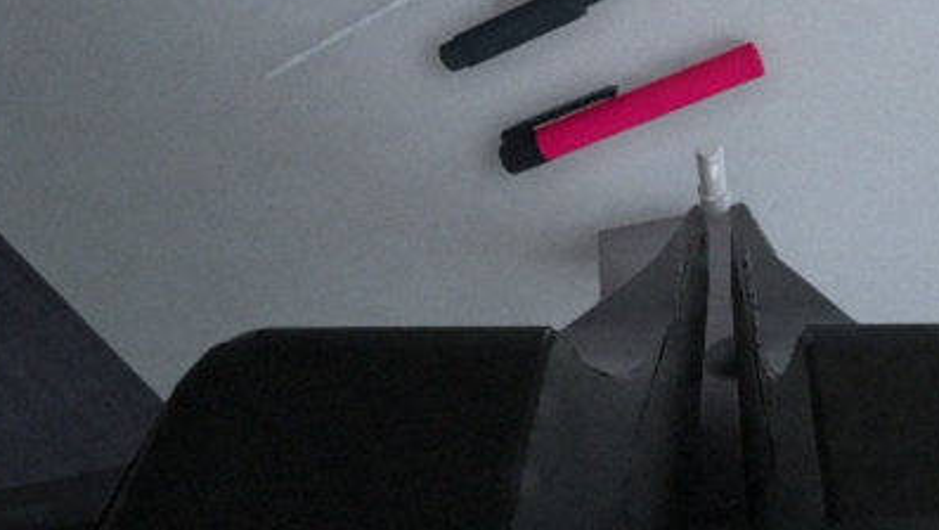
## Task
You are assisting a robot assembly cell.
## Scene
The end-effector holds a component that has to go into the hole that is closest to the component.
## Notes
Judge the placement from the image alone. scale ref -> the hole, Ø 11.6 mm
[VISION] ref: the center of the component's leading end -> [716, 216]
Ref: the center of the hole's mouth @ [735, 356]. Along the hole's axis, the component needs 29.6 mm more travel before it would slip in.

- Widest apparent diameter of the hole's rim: 54 px
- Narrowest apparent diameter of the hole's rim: 37 px
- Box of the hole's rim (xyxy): [708, 338, 761, 376]
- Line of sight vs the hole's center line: 49.7 degrees
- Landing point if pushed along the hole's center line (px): [732, 332]
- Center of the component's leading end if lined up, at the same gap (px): [718, 236]
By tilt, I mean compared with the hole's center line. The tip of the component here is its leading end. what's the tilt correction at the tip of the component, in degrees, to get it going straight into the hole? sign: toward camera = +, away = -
+25.6°
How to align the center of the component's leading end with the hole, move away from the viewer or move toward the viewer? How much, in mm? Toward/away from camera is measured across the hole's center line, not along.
8.1 mm toward
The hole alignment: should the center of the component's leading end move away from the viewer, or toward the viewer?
Toward
